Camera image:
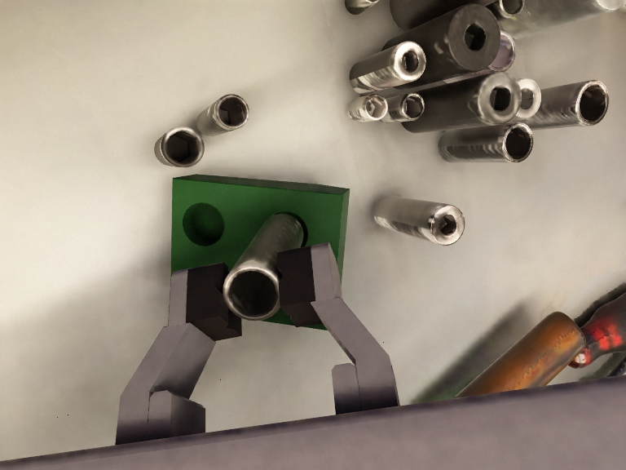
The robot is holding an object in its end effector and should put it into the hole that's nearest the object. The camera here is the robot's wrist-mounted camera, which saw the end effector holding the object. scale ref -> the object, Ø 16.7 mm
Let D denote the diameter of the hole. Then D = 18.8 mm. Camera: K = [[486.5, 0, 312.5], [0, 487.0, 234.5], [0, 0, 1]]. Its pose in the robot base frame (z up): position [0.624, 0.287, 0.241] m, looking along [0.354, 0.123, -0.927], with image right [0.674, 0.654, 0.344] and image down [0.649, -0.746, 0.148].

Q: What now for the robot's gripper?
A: Tilt the object's tail end 7° left and 4° up in the image, pivoting on its leading end. Move the object 1 mm left and 2 mm down in the image. Then slide it straight in.

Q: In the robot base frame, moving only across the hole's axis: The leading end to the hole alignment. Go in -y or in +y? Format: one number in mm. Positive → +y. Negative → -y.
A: -2

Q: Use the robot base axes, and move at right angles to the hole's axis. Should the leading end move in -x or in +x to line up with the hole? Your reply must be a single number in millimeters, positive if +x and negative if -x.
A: 1

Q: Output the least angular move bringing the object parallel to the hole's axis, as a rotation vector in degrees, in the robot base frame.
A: [2, -7, -2]

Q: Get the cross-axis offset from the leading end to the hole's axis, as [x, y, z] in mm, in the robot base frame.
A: [0.5, -2.1, -0.7]
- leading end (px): [282, 234]
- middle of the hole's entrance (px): [285, 233]
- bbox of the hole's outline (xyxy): [263, 211, 308, 256]
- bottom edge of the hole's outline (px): [285, 256]
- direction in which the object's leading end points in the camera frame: [0.07, -0.26, 0.96]
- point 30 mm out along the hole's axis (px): [265, 249]
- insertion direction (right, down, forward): [0.18, -0.18, 0.97]
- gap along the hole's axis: 10 mm
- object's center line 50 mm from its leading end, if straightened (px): [241, 265]
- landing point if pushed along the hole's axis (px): [288, 229]
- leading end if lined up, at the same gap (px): [279, 238]
